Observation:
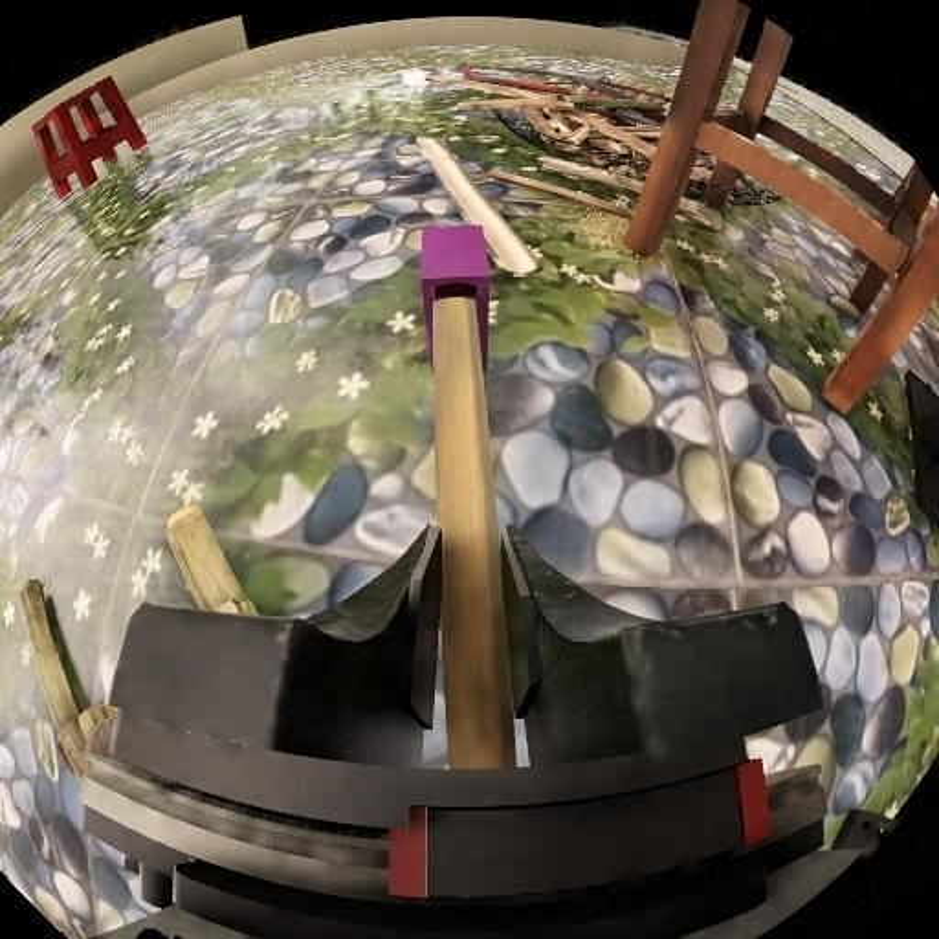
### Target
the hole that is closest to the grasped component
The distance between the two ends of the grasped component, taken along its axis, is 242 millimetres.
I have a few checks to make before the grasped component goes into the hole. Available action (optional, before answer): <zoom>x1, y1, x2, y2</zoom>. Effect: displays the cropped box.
<zoom>370, 240, 560, 430</zoom>
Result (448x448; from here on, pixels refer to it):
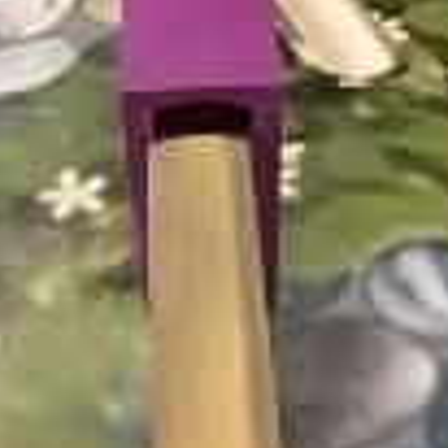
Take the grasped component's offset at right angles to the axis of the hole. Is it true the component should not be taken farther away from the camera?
No
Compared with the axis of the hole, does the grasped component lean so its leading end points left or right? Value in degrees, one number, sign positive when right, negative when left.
0
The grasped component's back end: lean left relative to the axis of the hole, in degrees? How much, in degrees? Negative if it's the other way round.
0
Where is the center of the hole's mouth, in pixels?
(201, 116)
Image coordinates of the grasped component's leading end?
(198, 147)
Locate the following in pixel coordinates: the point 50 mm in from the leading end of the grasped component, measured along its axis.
(208, 319)
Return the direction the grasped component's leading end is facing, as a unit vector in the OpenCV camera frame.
[-0.06, -0.89, 0.46]
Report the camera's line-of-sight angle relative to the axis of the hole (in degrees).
39°
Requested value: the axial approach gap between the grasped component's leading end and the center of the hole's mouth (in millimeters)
15.7 mm
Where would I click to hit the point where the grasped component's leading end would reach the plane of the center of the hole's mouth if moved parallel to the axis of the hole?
(196, 104)
